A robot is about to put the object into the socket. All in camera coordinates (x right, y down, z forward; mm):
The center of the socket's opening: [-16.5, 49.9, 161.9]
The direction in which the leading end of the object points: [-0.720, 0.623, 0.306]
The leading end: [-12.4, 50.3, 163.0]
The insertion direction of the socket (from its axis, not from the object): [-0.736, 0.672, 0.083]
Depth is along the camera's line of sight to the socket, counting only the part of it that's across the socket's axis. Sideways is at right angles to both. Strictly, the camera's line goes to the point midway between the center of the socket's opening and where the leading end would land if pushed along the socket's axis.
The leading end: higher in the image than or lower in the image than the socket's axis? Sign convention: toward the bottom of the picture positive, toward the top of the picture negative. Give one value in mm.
2.8
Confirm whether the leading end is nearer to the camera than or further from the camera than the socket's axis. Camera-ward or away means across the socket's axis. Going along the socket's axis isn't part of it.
further
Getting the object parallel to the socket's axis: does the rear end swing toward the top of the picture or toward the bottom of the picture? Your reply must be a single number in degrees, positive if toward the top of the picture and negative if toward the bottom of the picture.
4
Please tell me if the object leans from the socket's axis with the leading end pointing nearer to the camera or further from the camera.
further
